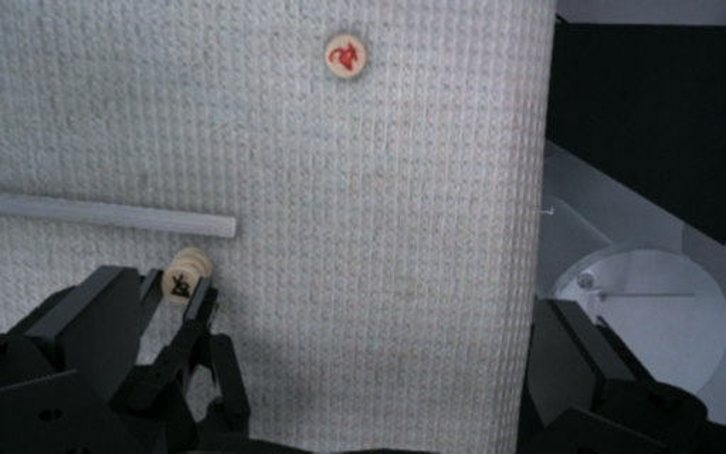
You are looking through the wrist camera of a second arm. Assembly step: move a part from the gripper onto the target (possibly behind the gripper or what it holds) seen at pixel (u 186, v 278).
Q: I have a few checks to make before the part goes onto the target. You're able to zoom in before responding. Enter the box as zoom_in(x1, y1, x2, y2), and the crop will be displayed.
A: zoom_in(100, 200, 250, 350)
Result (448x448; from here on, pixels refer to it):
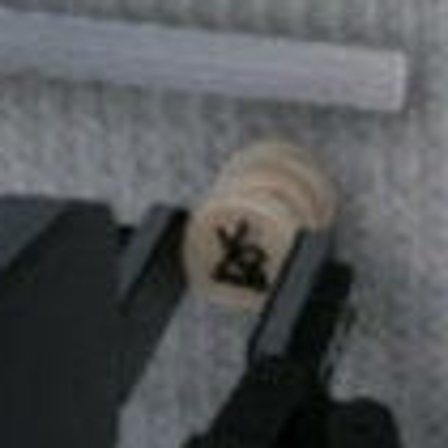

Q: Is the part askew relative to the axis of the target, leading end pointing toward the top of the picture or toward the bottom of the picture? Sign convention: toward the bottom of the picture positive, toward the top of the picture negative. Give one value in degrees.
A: 1

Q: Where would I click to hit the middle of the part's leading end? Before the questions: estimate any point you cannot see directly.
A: (254, 239)

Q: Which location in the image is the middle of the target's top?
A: (257, 233)

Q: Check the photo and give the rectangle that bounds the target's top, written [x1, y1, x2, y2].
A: [200, 180, 313, 284]

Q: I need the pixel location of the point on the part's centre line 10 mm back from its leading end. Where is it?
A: (239, 255)

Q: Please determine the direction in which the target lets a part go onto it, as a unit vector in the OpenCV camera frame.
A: [-0.02, -0.29, 0.96]

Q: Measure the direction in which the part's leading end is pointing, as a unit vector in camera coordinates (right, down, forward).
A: [0.06, -0.27, 0.96]

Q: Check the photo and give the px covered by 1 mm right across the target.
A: 4.9

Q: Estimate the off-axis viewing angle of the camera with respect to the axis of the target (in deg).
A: 25°

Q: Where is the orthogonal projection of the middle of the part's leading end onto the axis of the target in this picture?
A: (255, 237)

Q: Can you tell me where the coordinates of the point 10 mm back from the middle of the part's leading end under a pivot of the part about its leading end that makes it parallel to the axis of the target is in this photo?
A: (243, 257)

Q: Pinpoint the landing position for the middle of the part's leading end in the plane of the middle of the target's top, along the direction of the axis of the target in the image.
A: (257, 235)
